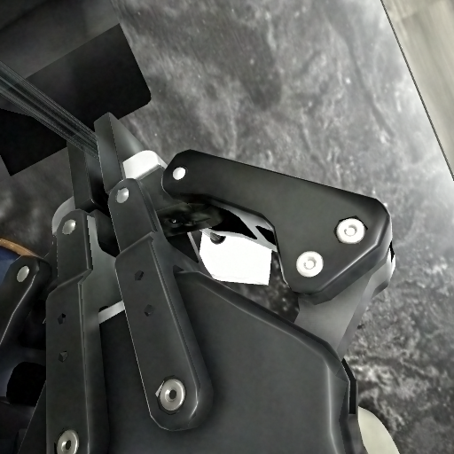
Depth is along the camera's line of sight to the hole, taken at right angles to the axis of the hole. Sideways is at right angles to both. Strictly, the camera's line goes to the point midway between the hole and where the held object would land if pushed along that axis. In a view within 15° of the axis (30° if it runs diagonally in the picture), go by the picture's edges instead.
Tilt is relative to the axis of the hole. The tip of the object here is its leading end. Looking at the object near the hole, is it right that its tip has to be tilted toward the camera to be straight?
No
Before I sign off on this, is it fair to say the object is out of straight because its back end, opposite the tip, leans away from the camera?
Yes
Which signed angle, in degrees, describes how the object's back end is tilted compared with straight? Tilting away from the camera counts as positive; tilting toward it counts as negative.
+2.7°
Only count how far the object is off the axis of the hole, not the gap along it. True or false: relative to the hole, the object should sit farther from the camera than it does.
True
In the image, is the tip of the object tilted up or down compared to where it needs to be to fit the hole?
down
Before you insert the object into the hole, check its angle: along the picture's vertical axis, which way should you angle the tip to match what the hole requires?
Up
